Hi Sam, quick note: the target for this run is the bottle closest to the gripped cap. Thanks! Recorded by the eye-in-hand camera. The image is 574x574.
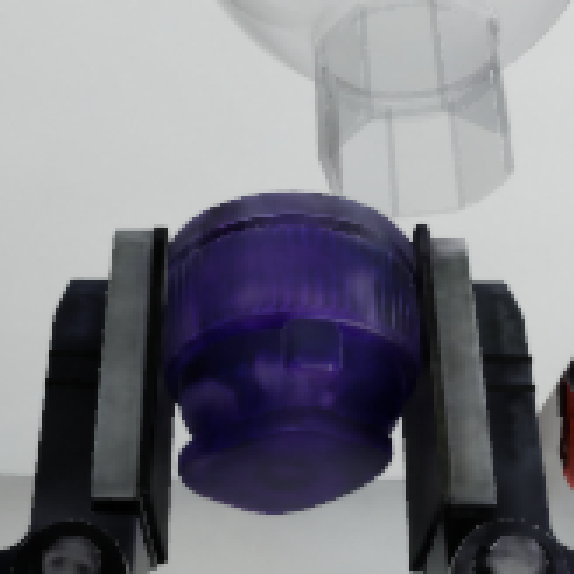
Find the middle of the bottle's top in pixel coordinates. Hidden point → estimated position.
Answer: (418, 165)
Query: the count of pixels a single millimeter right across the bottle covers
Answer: 7.6
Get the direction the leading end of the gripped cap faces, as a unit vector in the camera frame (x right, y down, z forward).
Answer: [0.01, -0.85, 0.53]
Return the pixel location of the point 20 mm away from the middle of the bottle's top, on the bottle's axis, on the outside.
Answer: (429, 301)
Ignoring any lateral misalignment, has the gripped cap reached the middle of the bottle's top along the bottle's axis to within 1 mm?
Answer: no
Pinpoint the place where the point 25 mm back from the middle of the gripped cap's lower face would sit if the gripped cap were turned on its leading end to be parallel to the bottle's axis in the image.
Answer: (291, 457)
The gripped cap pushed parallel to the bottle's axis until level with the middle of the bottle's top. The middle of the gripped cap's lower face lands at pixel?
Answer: (288, 176)
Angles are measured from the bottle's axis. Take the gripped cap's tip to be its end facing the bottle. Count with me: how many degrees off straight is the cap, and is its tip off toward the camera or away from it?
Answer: 5.9 degrees, away from the camera.
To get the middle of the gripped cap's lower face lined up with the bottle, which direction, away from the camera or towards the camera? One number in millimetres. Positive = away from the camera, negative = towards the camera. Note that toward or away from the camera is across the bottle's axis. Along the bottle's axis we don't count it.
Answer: -1.0
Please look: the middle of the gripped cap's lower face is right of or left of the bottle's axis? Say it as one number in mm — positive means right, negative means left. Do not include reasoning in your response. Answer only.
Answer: -17.2
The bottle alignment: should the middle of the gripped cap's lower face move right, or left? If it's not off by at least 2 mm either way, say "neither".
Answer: right
